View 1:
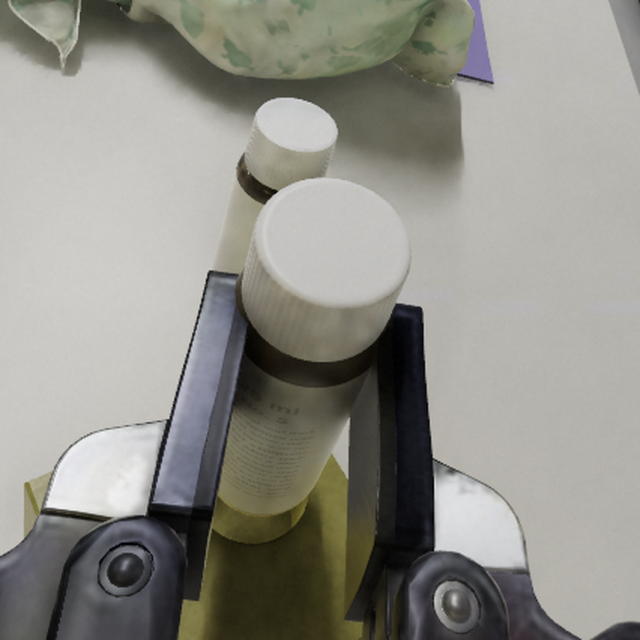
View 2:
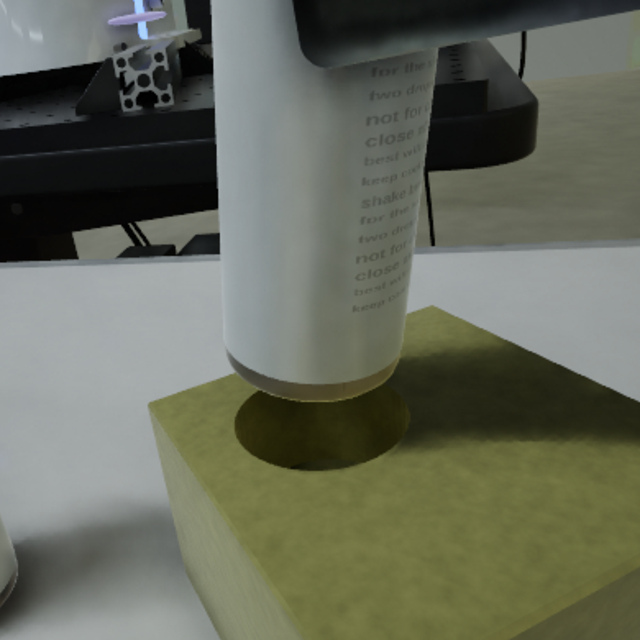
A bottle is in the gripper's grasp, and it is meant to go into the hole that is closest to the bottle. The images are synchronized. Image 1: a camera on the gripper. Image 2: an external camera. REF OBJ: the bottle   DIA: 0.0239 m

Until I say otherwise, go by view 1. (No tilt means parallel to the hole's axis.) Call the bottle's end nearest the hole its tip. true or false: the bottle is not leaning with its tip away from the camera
false
